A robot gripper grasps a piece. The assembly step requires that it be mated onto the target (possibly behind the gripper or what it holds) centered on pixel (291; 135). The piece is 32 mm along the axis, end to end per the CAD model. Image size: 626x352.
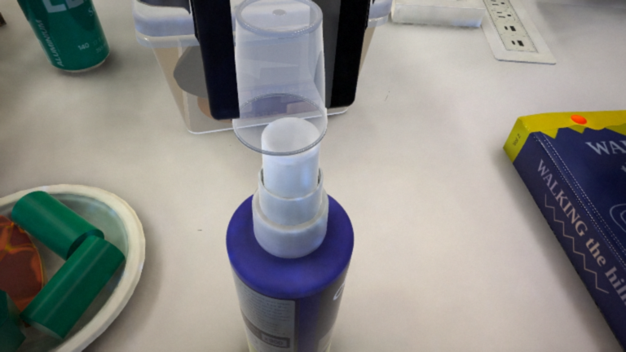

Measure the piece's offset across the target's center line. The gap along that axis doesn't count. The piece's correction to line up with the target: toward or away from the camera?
Away

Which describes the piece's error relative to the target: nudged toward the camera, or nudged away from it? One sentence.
It's nudged toward the camera.

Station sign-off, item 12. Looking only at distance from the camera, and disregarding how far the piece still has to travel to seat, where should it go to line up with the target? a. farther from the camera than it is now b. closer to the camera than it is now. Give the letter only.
a

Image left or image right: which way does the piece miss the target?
Image left

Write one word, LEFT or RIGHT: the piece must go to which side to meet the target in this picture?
RIGHT

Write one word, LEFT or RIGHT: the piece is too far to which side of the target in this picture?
LEFT
